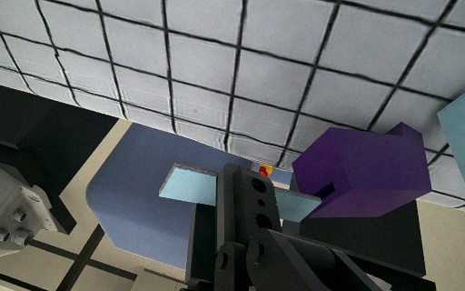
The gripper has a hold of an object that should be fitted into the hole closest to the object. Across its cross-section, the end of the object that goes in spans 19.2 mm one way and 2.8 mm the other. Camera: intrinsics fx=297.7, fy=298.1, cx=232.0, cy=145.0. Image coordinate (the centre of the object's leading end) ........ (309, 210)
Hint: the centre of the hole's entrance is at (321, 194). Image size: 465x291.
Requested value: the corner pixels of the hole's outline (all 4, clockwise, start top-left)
(308, 198), (332, 181), (335, 190), (311, 207)
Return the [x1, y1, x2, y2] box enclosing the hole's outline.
[308, 181, 335, 207]
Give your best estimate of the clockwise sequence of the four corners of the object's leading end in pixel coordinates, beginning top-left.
(297, 218), (320, 197), (322, 201), (298, 222)
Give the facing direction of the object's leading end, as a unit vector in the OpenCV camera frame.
[0.87, 0.26, 0.43]
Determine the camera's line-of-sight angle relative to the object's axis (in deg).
48°
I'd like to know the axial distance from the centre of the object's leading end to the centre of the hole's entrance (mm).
8.9 mm
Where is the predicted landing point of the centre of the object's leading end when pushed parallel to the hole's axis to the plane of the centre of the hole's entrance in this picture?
(323, 210)
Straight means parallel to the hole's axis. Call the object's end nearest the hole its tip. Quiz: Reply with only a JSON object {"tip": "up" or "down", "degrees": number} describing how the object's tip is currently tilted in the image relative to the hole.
{"tip": "down", "degrees": 10}
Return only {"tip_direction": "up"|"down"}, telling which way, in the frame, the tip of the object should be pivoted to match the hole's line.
{"tip_direction": "up"}
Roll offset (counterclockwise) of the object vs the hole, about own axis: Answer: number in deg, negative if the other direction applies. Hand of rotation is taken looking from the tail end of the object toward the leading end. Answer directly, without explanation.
12
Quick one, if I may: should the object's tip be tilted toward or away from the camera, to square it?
Toward
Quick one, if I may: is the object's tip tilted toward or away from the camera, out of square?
Away
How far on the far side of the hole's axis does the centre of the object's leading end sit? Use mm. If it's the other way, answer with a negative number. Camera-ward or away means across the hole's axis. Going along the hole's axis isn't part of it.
-1.1
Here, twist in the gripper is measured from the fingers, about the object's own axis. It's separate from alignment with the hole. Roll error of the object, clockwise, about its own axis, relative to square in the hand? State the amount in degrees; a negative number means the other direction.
0
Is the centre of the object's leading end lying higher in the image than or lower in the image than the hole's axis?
Lower
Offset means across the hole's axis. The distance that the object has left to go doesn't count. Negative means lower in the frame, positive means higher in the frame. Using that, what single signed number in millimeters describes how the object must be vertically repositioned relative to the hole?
+8.2 mm
